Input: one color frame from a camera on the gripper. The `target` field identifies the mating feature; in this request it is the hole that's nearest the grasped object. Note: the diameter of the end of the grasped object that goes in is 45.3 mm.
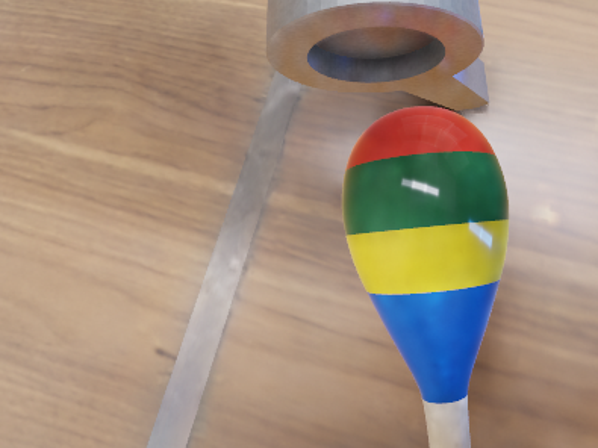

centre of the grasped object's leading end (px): [414, 110]
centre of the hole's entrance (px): [377, 58]
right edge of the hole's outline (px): [445, 53]
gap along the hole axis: 20 mm
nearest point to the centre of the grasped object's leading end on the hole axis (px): [380, 110]
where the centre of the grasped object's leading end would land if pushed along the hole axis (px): [410, 60]
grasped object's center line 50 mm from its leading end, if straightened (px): [427, 255]
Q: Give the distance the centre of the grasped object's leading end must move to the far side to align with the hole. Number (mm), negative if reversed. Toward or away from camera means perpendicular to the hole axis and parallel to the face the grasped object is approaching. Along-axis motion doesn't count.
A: -4
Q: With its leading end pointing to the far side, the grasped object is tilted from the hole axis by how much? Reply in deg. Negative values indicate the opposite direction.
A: -1
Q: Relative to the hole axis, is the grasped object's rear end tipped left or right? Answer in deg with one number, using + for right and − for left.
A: +1
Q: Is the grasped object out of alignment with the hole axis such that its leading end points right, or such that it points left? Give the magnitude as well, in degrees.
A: left, 1 degree
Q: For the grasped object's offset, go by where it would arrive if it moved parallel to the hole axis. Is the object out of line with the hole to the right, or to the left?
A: right
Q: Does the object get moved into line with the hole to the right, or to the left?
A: left
